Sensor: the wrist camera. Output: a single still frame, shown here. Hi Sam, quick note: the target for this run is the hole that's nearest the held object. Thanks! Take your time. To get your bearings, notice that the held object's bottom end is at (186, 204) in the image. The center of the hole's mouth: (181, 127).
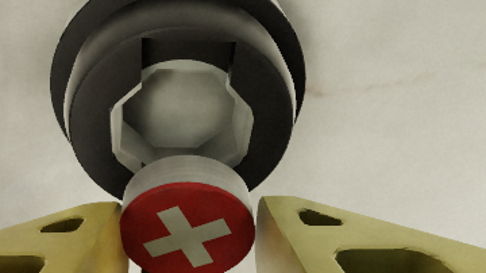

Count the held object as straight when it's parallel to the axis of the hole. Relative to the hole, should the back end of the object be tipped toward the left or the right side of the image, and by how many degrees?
Toward the right side, 3 degrees
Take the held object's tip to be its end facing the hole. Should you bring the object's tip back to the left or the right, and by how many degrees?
The left, 3°
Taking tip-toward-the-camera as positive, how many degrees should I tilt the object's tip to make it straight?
2 degrees
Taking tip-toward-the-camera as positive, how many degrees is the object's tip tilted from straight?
-2 degrees
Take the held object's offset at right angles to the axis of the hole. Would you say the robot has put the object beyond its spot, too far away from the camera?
Yes
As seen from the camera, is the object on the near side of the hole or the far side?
far
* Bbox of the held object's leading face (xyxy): [123, 153, 250, 247]
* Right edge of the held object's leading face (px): (250, 201)
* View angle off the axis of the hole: 34°
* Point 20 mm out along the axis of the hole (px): (188, 204)
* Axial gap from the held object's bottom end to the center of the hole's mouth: 12 mm
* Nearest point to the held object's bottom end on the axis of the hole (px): (185, 168)
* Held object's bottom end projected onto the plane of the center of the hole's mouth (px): (183, 162)
